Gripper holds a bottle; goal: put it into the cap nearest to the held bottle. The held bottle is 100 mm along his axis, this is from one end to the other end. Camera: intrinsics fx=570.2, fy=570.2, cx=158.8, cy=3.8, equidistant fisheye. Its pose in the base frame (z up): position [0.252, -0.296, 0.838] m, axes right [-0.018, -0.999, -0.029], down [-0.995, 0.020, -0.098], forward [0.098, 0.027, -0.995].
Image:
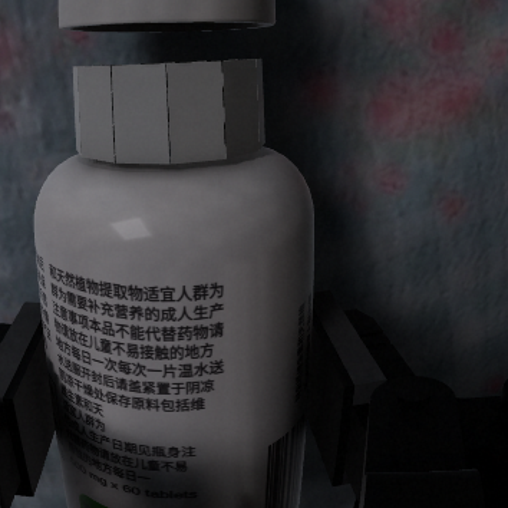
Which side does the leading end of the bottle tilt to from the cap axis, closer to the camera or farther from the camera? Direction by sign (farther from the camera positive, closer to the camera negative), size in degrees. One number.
1
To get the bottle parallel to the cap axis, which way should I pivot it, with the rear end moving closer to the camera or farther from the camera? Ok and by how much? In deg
1° farther
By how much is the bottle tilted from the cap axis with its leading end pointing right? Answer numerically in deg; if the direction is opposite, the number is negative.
-1
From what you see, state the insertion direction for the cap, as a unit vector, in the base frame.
[1.00, 0.00, 0.01]
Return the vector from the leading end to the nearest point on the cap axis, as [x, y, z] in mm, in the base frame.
[0.0, -0.1, -2.0]
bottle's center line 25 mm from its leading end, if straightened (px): (169, 204)
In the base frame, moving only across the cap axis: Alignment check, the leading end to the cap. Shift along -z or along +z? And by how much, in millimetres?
Unclear from this view: probably between 18.0 mm -z and 4.0 mm +z. I'd look again from closer, or from another side.
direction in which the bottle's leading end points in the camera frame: [-0.04, -0.99, 0.10]
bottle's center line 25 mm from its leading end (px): (172, 204)
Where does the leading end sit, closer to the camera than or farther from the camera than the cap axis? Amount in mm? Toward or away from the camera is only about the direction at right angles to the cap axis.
Unclear from this view: probably between 9.0 mm closer and 13.0 mm farther. A closer look or another angle would help.
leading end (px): (167, 62)
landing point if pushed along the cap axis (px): (166, 27)
